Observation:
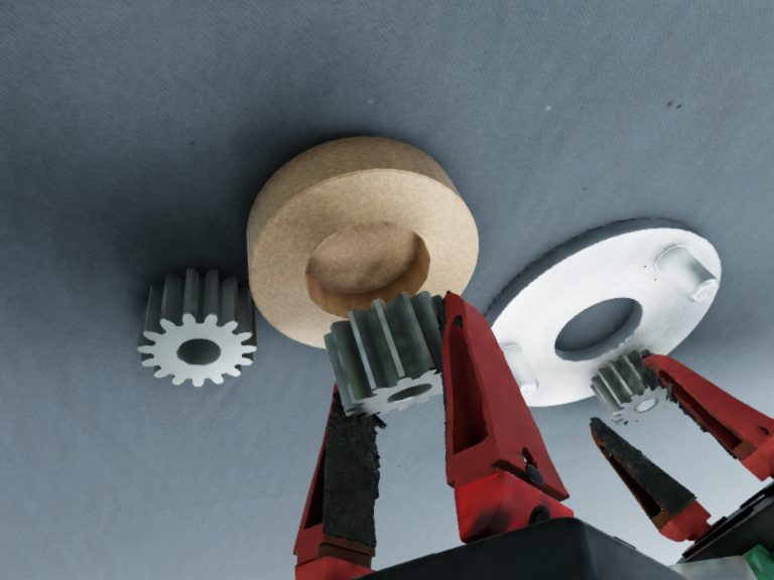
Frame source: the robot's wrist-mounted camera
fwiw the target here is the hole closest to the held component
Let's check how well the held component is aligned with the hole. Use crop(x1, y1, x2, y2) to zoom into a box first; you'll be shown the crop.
crop(220, 140, 490, 410)
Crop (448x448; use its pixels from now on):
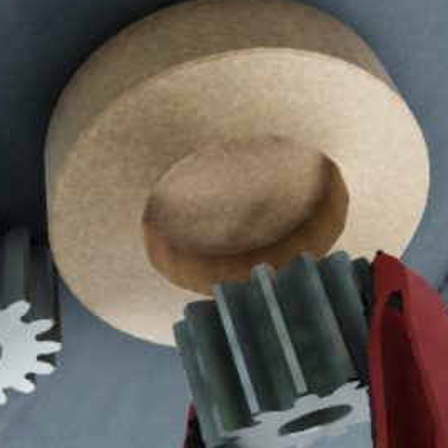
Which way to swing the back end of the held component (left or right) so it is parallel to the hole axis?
Left
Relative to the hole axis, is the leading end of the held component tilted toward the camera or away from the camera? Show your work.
If it were straight, the held component would be seen about 49° from end-on
It's seen about 69° from end-on
Its back end leans 69 - 49 = 20° away from the camera, so its leading end points toward the camera
Final answer: Toward
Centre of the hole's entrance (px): (247, 222)
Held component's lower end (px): (273, 302)
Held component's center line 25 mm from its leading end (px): (314, 419)
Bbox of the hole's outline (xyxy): [140, 134, 348, 297]
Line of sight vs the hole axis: 43 deg
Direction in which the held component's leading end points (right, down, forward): [-0.31, -0.86, 0.41]
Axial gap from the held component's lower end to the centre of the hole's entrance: 25.0 mm
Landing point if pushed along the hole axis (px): (248, 222)
